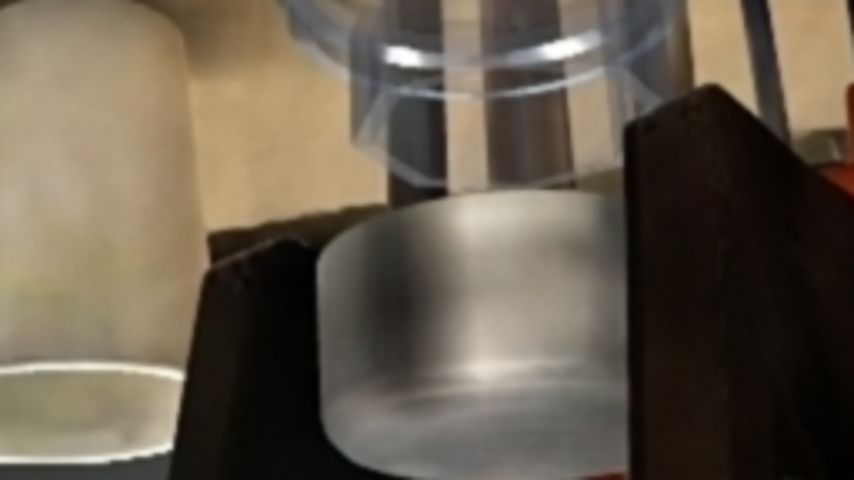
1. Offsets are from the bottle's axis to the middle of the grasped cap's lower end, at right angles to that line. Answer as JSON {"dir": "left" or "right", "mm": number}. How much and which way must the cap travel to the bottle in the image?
{"dir": "right", "mm": 1}
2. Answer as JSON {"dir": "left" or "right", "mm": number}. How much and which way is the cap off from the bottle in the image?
{"dir": "left", "mm": 1}
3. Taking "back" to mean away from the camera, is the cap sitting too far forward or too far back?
too far back
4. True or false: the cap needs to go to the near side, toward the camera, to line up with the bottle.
True
